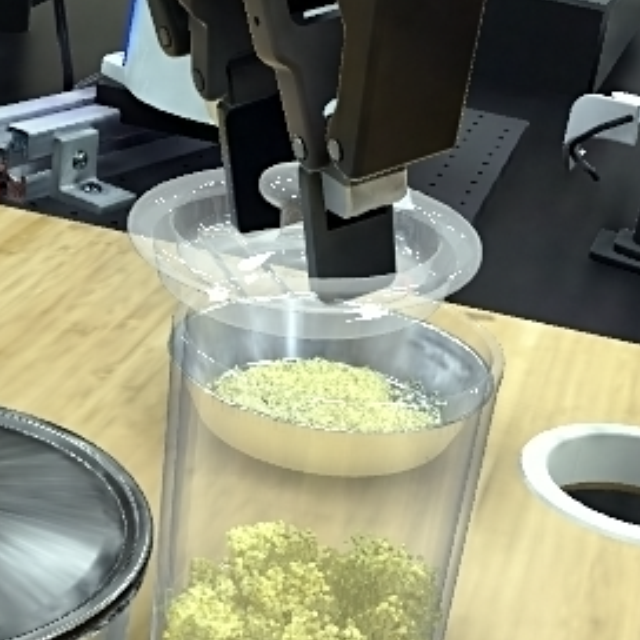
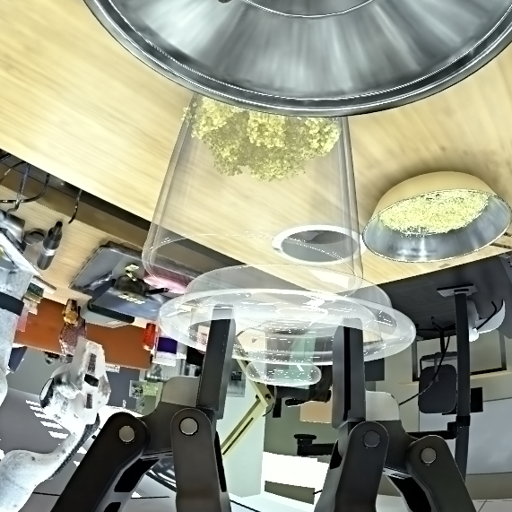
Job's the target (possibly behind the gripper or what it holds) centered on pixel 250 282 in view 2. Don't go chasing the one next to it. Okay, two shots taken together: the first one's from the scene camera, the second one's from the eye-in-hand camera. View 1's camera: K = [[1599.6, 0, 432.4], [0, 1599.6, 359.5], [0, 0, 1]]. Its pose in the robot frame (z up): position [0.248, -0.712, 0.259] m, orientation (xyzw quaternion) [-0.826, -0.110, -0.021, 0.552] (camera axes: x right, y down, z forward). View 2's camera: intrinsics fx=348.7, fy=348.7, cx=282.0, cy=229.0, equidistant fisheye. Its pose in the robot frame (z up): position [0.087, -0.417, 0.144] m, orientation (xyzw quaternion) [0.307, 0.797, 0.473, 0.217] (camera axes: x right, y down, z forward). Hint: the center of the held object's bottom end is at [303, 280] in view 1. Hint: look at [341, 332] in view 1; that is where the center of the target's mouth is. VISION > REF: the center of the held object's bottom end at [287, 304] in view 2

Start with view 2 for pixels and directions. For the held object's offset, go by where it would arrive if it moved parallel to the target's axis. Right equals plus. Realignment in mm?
-15 mm
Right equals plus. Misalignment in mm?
15 mm
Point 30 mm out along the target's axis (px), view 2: [244, 359]
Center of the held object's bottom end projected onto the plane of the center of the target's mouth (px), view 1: [298, 312]
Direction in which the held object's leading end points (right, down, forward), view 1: [-0.11, 0.89, 0.43]
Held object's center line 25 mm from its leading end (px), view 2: [283, 371]
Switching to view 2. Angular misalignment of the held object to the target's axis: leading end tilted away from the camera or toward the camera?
Away
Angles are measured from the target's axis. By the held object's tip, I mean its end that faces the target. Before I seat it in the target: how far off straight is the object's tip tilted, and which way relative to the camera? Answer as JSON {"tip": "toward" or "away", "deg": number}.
{"tip": "away", "deg": 3}
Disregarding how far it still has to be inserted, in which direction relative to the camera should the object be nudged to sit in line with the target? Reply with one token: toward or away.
away
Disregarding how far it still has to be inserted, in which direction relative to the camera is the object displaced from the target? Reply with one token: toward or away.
toward
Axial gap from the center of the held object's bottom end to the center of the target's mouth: 9 mm
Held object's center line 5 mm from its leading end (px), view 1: [304, 262]
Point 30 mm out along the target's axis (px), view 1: [356, 223]
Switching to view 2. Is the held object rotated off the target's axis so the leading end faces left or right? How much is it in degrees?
Right, 1°
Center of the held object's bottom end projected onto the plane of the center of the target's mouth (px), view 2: [288, 281]
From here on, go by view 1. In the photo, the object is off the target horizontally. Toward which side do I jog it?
The right side
